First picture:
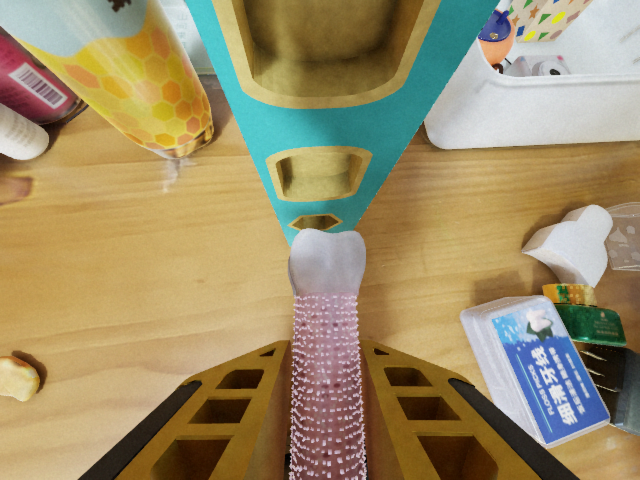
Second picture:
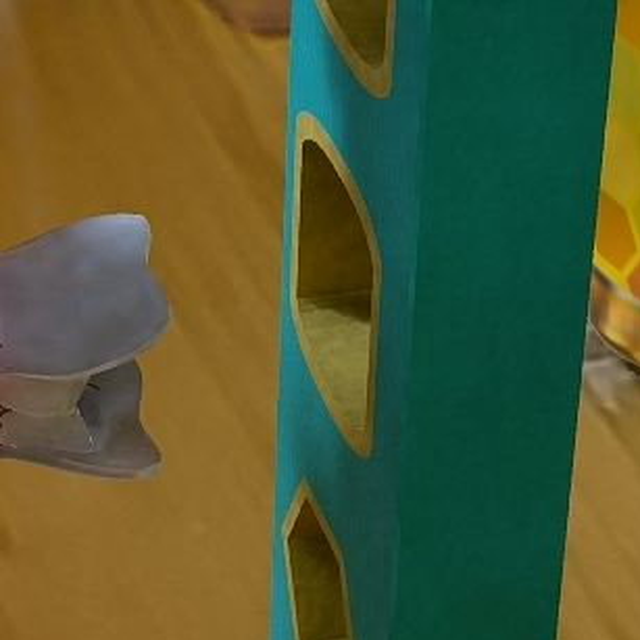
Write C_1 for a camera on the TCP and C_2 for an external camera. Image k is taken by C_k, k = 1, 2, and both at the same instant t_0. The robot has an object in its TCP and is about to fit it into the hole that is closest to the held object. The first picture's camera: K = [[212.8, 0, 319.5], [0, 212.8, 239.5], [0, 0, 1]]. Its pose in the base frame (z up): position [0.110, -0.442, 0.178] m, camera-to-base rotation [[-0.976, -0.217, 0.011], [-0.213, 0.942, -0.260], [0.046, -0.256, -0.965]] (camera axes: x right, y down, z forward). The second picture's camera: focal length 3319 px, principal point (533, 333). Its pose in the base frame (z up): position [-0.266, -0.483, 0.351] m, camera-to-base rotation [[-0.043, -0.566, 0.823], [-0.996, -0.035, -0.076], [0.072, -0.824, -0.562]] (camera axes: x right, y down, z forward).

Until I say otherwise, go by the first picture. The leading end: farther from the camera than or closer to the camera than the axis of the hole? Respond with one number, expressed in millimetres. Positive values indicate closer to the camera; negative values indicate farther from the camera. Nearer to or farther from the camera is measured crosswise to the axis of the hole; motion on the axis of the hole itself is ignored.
-5.9
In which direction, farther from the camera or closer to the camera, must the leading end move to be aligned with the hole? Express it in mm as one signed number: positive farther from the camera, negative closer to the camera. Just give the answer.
-5.9
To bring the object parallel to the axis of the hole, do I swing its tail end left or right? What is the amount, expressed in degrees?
Right, 5°
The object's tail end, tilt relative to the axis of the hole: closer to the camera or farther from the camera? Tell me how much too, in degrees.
Closer, 1°
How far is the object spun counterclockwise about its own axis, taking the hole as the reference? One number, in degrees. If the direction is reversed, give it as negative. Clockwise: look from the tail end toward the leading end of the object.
-8
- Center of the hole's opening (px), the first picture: (318, 179)
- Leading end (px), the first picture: (323, 239)
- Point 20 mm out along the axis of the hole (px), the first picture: (322, 223)
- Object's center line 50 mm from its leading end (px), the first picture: (324, 371)
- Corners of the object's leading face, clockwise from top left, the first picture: (300, 226), (362, 229), (339, 248), (293, 247)
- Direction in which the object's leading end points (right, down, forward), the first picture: [-0.01, -0.96, 0.27]
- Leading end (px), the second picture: (156, 344)
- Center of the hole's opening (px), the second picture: (333, 283)
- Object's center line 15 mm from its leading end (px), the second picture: (46, 352)
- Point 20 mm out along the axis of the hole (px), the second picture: (193, 302)
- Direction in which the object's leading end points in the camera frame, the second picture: [0.96, -0.08, 0.26]
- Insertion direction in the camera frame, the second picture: [0.94, -0.14, 0.32]
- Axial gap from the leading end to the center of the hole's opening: 25.2 mm
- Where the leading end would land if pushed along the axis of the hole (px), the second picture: (331, 319)
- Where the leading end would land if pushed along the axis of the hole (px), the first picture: (318, 186)
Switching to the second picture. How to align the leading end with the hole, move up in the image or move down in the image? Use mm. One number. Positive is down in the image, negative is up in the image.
-4.9
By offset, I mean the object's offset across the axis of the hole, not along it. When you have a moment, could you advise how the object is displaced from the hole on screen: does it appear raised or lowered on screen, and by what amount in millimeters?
Lowered, 4.9 mm
